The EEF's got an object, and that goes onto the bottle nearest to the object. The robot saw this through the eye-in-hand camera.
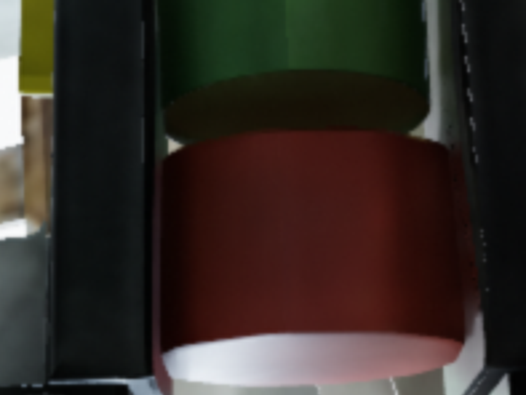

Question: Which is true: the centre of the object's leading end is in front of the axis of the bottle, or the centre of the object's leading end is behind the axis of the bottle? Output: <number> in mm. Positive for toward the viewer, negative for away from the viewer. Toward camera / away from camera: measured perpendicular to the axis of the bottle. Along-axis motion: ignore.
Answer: -3.8
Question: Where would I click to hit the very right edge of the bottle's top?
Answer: [433, 111]
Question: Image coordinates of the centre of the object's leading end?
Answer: [301, 170]
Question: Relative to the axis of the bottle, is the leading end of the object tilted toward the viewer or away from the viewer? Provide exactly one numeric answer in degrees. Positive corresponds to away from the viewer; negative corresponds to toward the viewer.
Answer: -1.9
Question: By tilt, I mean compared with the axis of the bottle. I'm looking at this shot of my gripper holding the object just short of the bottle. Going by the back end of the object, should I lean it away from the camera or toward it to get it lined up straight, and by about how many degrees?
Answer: Toward the camera, 1.9°
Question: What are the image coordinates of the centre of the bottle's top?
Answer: [293, 119]
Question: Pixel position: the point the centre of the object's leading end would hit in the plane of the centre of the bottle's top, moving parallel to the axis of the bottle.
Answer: [299, 135]
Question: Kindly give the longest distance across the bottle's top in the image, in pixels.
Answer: 275
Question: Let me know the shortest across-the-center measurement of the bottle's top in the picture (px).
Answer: 90
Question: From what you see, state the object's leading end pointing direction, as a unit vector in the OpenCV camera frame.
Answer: [-0.03, -0.94, 0.35]
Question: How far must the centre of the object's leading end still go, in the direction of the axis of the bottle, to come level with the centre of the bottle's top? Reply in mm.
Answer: 2.8 mm
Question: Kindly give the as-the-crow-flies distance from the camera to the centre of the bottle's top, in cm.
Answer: 12.9 cm
